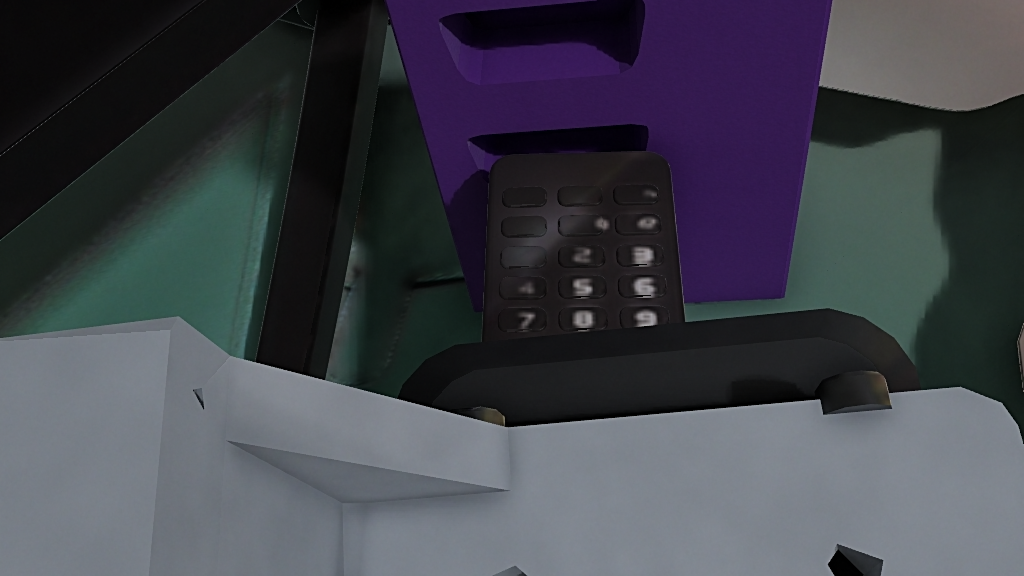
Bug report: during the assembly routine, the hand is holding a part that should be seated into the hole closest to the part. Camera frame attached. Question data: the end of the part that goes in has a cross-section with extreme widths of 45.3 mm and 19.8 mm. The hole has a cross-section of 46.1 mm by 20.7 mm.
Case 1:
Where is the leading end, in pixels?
[578, 173]
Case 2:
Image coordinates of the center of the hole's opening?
[559, 159]
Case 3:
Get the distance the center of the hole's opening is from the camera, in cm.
24.0 cm
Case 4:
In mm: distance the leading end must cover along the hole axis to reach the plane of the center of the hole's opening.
3.4 mm
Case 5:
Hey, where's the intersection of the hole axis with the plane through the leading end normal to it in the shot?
[559, 168]
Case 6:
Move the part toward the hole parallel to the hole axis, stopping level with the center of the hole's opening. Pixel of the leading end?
[578, 164]
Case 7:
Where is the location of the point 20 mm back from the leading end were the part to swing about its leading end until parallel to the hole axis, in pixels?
[578, 231]
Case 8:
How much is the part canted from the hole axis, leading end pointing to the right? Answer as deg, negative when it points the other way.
-1
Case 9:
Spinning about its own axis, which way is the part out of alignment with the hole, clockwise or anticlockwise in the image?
It's out clockwise.
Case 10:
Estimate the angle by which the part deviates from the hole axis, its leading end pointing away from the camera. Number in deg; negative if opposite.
-4
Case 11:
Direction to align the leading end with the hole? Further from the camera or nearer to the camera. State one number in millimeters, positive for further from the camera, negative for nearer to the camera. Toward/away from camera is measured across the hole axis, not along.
-1.9
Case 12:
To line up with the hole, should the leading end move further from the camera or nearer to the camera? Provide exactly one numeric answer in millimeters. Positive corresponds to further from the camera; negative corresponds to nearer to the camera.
-1.9
